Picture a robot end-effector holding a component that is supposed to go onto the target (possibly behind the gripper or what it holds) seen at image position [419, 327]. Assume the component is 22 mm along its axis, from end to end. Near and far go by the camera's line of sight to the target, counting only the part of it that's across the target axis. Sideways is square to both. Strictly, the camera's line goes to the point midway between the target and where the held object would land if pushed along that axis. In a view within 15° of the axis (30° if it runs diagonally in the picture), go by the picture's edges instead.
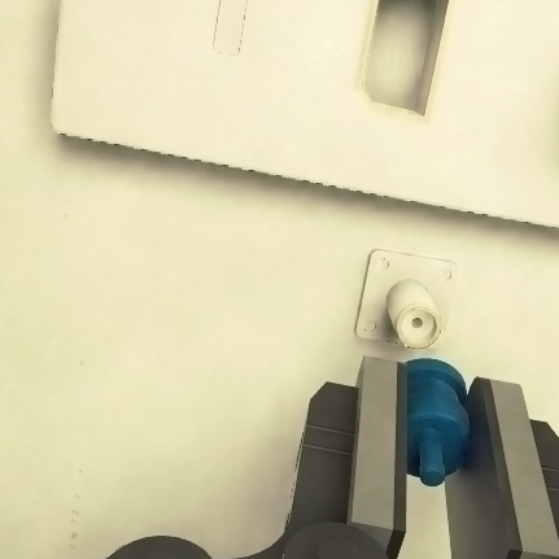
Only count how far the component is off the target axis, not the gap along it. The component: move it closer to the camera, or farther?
Closer
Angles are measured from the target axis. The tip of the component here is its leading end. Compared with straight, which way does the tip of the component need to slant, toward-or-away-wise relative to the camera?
Away from the camera
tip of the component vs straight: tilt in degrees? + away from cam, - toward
-9°
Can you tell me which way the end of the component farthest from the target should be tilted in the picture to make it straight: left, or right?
Right
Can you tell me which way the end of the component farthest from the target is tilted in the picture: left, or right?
Left
